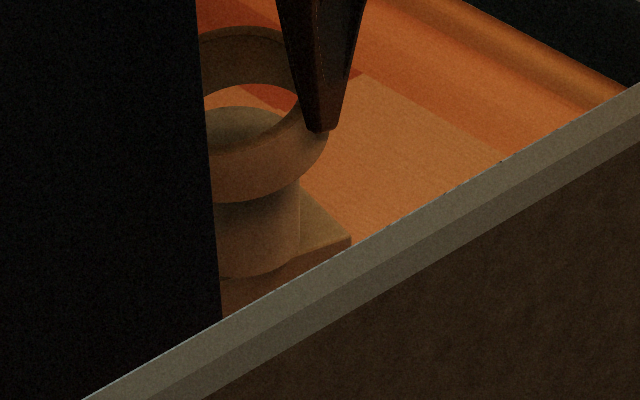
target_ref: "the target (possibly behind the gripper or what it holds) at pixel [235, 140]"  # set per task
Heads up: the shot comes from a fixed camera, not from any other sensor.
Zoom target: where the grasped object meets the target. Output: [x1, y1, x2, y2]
[120, 0, 410, 290]
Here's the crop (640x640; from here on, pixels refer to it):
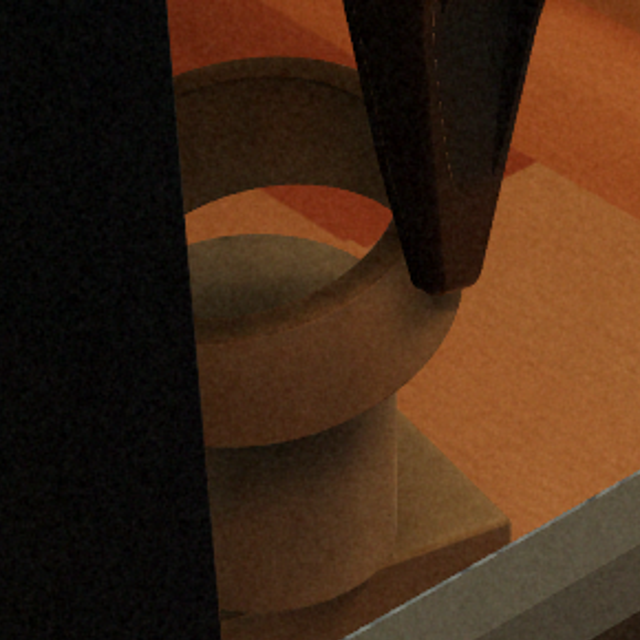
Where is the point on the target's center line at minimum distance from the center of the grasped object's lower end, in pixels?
(254, 264)
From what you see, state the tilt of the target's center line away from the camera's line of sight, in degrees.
56
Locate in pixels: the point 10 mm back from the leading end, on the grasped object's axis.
(247, 231)
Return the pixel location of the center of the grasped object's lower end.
(267, 301)
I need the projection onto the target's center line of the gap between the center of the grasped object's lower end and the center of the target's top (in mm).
5
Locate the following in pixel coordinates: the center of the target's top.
(255, 309)
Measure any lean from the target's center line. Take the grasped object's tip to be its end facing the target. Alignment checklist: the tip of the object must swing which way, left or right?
left
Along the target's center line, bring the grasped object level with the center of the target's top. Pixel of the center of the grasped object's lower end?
(268, 346)
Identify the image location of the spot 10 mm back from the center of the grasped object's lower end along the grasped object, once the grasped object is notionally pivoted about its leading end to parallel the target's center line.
(265, 218)
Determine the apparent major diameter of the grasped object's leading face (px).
400
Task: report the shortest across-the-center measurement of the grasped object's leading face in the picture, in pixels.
277
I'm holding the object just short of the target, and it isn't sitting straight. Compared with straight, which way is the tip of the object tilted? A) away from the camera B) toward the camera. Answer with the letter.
A
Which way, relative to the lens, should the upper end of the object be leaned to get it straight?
Away from the lens
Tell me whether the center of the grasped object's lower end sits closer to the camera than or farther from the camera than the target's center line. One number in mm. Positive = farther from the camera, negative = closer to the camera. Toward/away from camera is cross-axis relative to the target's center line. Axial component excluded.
-7
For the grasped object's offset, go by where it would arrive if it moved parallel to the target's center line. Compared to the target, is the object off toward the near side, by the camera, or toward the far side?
Toward the near side, 7 mm.
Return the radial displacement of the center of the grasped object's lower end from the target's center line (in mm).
7
